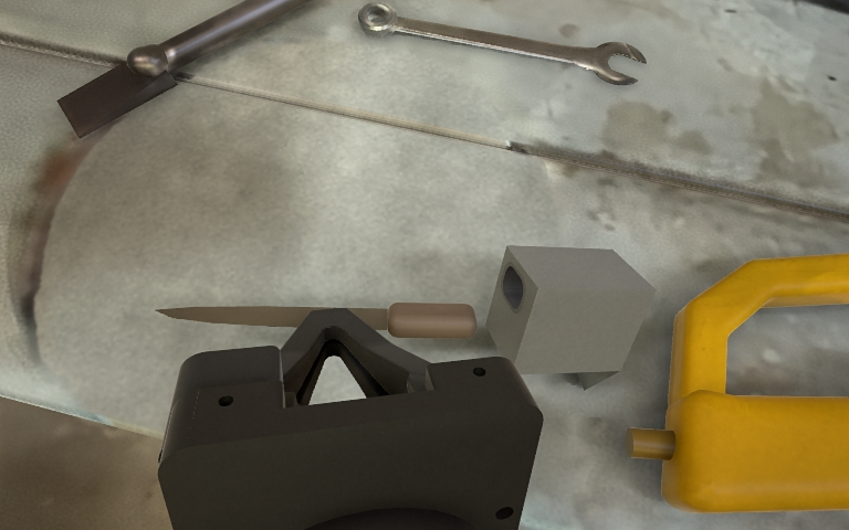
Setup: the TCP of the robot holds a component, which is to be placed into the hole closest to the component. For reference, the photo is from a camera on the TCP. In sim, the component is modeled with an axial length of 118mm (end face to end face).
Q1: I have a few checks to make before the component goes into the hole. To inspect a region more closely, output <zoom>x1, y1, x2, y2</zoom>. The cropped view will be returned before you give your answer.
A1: <zoom>320, 200, 550, 430</zoom>
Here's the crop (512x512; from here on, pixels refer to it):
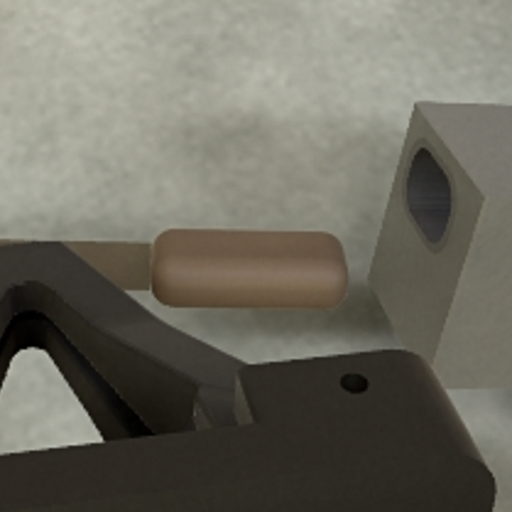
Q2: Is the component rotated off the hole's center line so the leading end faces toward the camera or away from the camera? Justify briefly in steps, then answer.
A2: If it were straight, the component would be seen about 68° from end-on
It's seen about 81° from end-on
Its rear end leans 81 - 68 = 13° away from the camera, so its leading end points toward the camera
Answer: toward
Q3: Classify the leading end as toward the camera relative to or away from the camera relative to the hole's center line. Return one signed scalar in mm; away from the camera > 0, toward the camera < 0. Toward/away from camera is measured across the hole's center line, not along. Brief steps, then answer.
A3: Leading end at (346, 270), hole at (428, 195)
Gap along the axis ≈ 7.7 mm
Pushed straight in, it lands at (388, 270)
Its miss has a component of 40.4 px away from the camera
Scale that way ≈ 2.57 px/mm
Offset = 40.4 / 2.57 = 15.7 mm
Answer: 15.7
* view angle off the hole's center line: 64°
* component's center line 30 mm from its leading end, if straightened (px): (173, 271)
